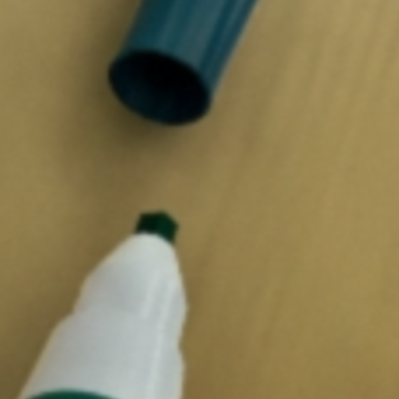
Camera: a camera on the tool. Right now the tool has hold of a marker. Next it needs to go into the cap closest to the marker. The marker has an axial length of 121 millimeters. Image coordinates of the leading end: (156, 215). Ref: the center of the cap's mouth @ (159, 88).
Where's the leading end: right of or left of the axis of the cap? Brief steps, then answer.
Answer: Leading end at (156, 215), cap at (159, 88)
Gap along the axis ≈ 21.7 mm
Pushed straight in, it lands at (208, 90)
Its miss has a component of 45.6 px right
Scale that way ≈ 7.62 px/mm
Offset = 45.6 / 7.62 = 6.0 mm
Answer: Right

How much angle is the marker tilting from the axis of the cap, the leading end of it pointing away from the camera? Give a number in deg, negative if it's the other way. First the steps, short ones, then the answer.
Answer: If it were straight, the marker would be seen about 54° from end-on
It's seen about 43° from end-on
Its back end leans 54 - 43 = 11° toward the camera, so its leading end points away from the camera
Answer: 11
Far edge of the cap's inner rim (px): (147, 116)
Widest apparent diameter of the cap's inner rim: 98 px
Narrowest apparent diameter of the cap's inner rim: 63 px
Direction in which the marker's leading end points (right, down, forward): [0.17, -0.60, 0.78]
